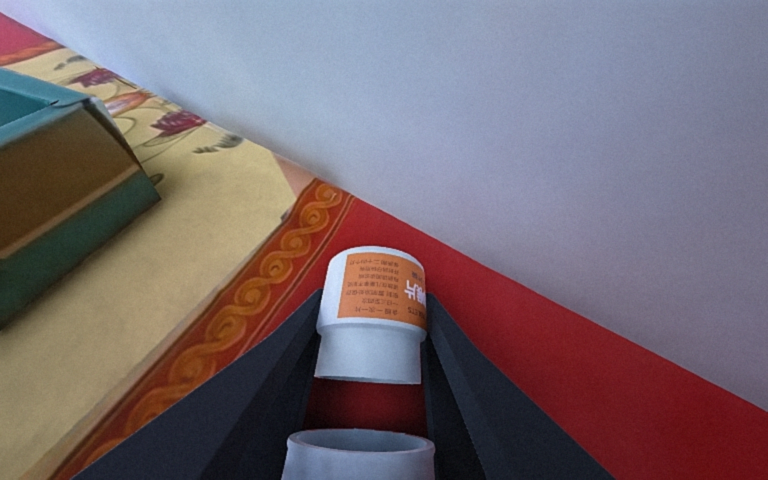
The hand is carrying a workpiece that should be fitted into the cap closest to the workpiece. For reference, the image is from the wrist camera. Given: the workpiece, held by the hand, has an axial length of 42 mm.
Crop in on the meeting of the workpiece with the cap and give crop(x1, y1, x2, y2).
crop(180, 190, 470, 480)
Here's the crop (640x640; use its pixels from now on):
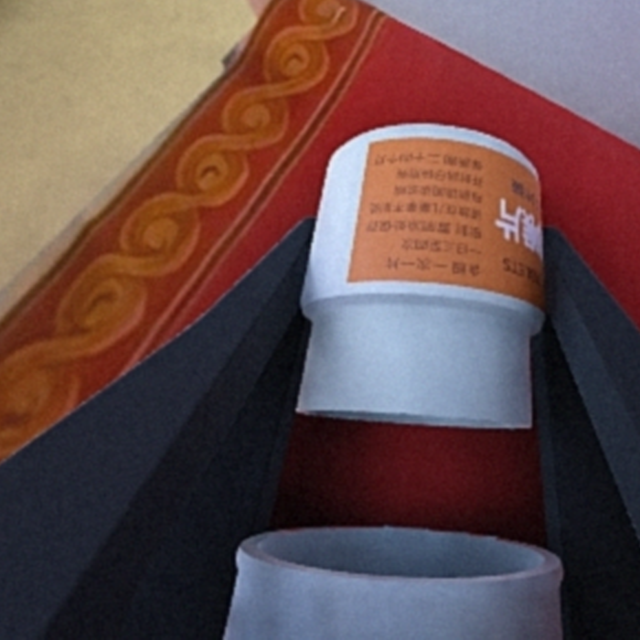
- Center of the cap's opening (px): [402, 547]
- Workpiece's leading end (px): [414, 420]
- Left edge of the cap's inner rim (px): [260, 540]
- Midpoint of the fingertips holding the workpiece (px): [428, 245]
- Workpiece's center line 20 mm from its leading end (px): [425, 287]
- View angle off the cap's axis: 83°
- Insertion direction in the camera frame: [-0.05, 0.84, -0.55]
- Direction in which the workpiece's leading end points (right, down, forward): [-0.05, 0.84, -0.55]
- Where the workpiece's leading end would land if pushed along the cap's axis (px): [405, 545]
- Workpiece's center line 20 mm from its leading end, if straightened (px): [424, 287]
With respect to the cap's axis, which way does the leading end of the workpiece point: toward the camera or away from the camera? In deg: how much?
0°
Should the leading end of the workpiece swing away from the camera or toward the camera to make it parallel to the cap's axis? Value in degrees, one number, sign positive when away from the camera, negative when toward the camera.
0
